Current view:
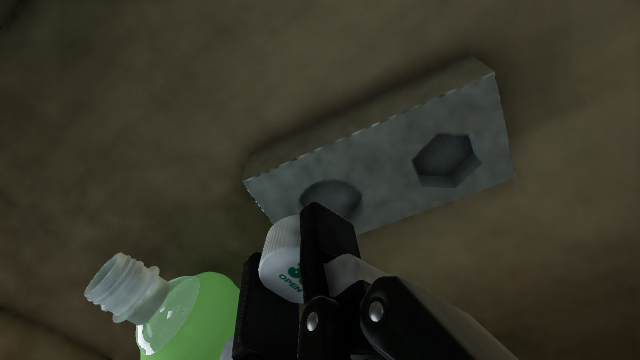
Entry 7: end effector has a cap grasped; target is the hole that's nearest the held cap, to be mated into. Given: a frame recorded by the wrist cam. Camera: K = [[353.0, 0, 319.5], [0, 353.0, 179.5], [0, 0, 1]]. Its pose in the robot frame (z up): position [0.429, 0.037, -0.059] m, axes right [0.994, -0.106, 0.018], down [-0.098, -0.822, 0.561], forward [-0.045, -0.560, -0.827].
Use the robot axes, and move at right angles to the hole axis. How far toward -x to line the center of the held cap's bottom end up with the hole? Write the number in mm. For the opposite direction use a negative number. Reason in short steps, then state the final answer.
Move to the right ≈ 11.2 mm, along [1.00, -0.09, 0.00]
Move away from the viewer ≈ 7.8 mm, along [-0.09, -1.00, 0.00]
x: 11.2 × 1.0 + 7.8 × -0.09 = 10.5 mm
Final answer: -10.5
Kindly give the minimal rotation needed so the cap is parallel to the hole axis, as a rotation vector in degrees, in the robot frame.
[0, 5, 0]
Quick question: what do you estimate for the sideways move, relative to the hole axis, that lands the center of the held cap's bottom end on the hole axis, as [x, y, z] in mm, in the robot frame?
[10.5, -8.7, 0.0]
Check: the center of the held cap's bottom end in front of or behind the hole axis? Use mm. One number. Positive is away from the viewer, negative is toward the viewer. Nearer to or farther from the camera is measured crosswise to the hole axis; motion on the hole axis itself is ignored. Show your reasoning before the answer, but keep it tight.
Leading end at [305, 244], hole at [331, 206]
Gap along the axis ≈ 32.3 mm
Pushed straight in, it lands at [306, 194]
Its miss has a component of 13.3 px toward the viewer
Scale that way ≈ 1.72 px/mm
Offset = 13.3 / 1.72 = 7.7 mm
Final answer: -7.7
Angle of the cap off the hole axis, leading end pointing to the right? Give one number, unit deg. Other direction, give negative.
5
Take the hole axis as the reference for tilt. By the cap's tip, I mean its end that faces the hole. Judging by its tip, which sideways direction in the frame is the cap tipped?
Right
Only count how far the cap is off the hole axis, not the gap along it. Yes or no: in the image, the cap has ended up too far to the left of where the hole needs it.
Yes
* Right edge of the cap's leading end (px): [345, 246]
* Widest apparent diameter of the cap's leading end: 79 px
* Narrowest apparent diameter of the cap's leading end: 57 px
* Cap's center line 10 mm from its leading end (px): [302, 264]
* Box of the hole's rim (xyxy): [297, 179, 364, 231]
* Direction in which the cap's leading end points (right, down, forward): [0.07, -0.56, 0.82]
